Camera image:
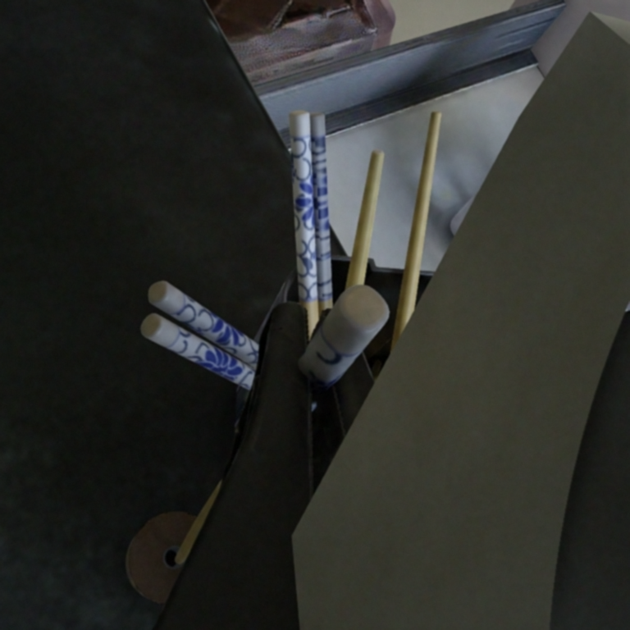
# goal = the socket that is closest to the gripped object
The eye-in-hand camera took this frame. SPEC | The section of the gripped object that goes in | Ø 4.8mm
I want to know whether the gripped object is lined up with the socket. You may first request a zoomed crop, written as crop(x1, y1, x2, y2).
crop(130, 490, 230, 590)
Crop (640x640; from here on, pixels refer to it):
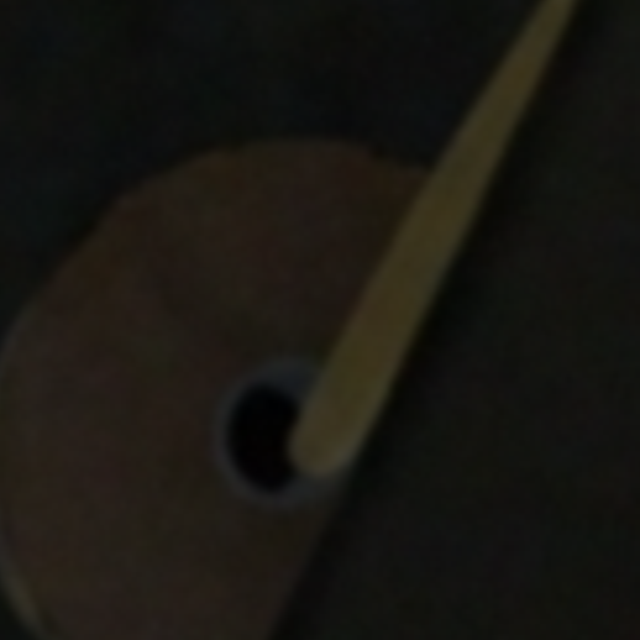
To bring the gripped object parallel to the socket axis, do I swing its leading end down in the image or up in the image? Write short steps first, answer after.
Leading end at [316, 447]
50 mm back along its center line: [402, 329]
If it were straight, that would be at [398, 428]
The difference has a component of 99.9 px up in the image
At about 19.03 px/mm, that's 99.9 / 19.03 = 5.2 mm
Its rear end leans asin(5.2 / 50) = 6° that way, so its leading end points down in the image
So: Up
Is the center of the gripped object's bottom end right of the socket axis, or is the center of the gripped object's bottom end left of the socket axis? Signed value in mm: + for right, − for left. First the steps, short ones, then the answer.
Leading end at [316, 447], socket at [286, 432]
Gap along the axis ≈ 3.1 mm
Pushed straight in, it lands at [312, 448]
Its miss has a component of 26.9 px right
Scale that way ≈ 15.56 px/mm
Offset = 26.9 / 15.56 = 1.7 mm
So: 1.7
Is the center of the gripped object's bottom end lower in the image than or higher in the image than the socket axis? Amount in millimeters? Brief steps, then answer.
Leading end at [316, 447], socket at [286, 432]
Gap along the axis ≈ 3.1 mm
Pushed straight in, it lands at [312, 448]
Its miss has a component of 16.3 px down in the image
Scale that way ≈ 16.2 px/mm
Offset = 16.3 / 16.2 = 1.0 mm
So: Lower, 1.0 mm
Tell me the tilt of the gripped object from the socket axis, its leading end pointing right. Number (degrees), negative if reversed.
0
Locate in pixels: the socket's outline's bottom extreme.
[282, 495]
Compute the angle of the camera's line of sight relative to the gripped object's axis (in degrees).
9°
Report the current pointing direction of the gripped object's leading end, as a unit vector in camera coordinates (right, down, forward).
[-0.25, 0.42, 0.87]
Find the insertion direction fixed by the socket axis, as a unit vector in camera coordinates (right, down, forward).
[-0.26, 0.32, 0.91]
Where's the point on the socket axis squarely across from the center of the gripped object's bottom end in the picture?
[290, 431]
